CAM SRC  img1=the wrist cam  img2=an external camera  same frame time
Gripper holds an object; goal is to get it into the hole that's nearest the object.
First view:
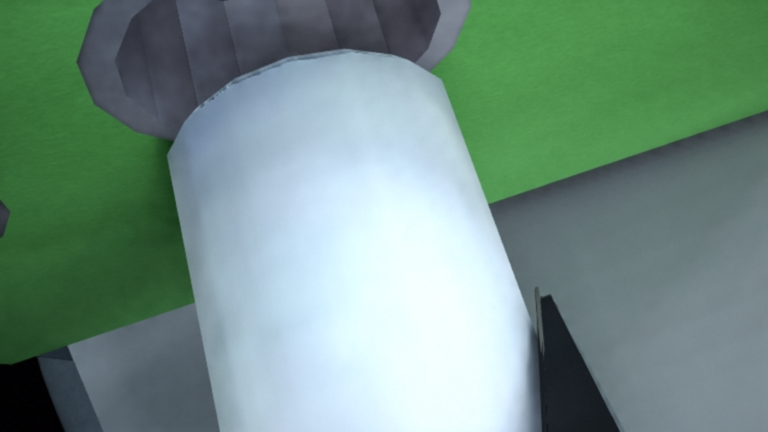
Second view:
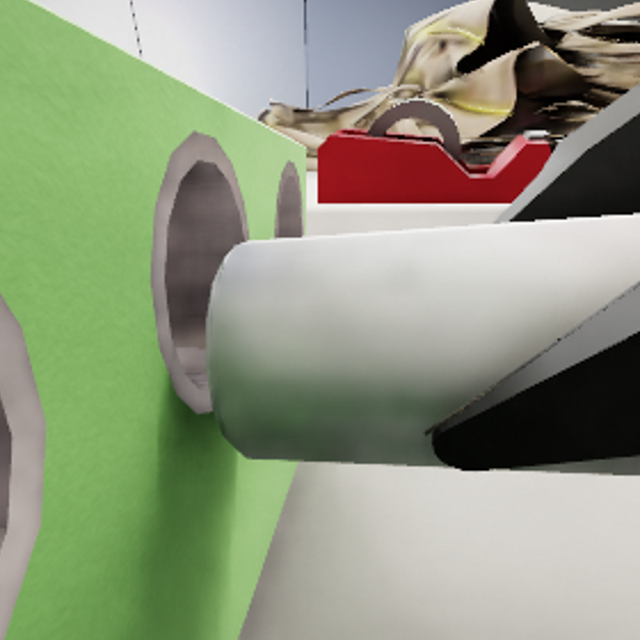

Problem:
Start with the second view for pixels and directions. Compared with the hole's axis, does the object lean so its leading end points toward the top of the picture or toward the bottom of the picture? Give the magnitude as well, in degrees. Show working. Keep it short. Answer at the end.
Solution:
Leading end at [239, 352]
30 mm back along its center line: [423, 349]
If it were straight, that would be at [423, 362]
The difference has a component of 12.7 px toward the top of the picture
At about 6.42 px/mm, that's 12.7 / 6.42 = 2.0 mm
Its back end leans asin(2.0 / 30) = 4° that way, so its leading end points toward the bottom of the picture
=> 4 degrees down
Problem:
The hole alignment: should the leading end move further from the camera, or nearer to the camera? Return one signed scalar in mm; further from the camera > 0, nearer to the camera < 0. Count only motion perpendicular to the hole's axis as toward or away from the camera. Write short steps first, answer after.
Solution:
The second view: leading end at [239, 352], hole at [215, 283]
The first view: leading end at [309, 128], hole at [285, 54]
Let g be the gap along the axis, d the offset away from the second view's camera, and s the offset downward in the second view
s ≈ 11.4 mm
In the second view it looks 4.0 mm out along the axis: 0.94 g + 0.35 d - 0.03 s = 4.0
In the first view it looks 0.5 mm across the axis (right is positive): 1.0 d - 0.05 s = 0.5
Solving: g = 4.2 mm, d = 1.1 mm
=> -1.1
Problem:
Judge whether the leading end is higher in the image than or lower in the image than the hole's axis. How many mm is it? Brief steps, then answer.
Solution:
Leading end at [239, 352], hole at [215, 283]
Gap along the axis ≈ 4.2 mm
Pushed straight in, it lands at [216, 350]
Its miss has a component of 67.5 px toward the bottom of the picture
Scale that way ≈ 5.95 px/mm
Offset = 67.5 / 5.95 = 11.3 mm
=> 11.3 mm lower
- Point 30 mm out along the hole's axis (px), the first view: [352, 305]
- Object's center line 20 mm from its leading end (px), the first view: [350, 273]
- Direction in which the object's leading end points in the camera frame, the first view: [-0.27, -0.89, 0.37]
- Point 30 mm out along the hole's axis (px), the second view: [401, 287]
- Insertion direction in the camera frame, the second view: [-0.97, -0.07, 0.22]
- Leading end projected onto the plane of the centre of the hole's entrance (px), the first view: [301, 99]
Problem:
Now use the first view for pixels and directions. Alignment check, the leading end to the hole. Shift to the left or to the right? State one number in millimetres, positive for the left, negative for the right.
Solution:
0.5
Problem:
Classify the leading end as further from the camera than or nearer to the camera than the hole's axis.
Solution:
Further
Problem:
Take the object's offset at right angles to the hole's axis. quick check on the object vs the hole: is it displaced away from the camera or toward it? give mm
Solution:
away from the camera, 11.4 mm
